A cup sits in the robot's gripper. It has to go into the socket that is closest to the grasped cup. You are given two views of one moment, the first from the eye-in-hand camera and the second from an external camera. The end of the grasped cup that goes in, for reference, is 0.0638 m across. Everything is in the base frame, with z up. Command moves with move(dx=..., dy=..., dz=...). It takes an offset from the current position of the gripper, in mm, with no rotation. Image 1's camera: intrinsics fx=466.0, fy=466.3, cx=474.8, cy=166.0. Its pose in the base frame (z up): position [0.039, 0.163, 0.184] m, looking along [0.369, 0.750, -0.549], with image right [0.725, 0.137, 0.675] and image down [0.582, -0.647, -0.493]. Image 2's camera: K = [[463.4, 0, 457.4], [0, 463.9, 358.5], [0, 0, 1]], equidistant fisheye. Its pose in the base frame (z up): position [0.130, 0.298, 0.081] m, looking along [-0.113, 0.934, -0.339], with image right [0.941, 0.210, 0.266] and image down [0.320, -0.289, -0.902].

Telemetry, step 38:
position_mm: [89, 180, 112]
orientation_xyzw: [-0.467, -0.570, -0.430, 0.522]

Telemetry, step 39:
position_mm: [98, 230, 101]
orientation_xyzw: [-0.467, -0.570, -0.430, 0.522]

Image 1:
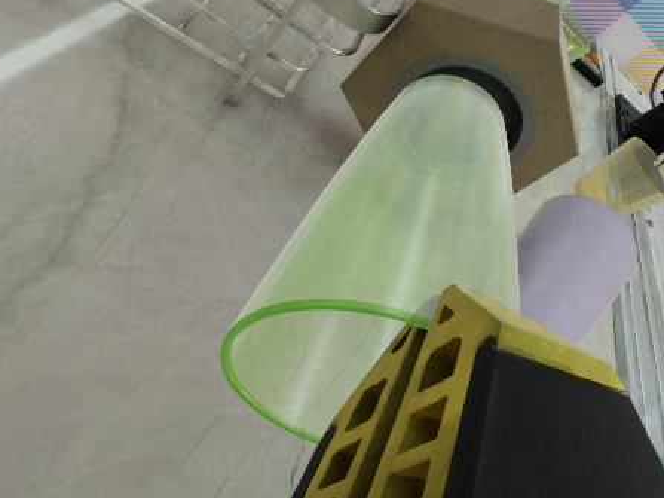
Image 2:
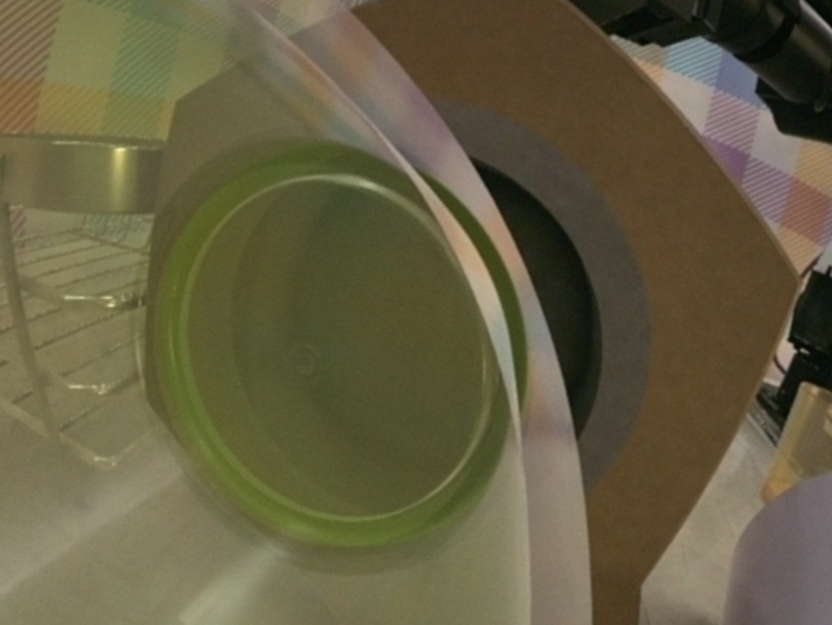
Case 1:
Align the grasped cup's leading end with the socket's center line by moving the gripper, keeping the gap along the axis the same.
move(dx=7, dy=0, dz=-1)
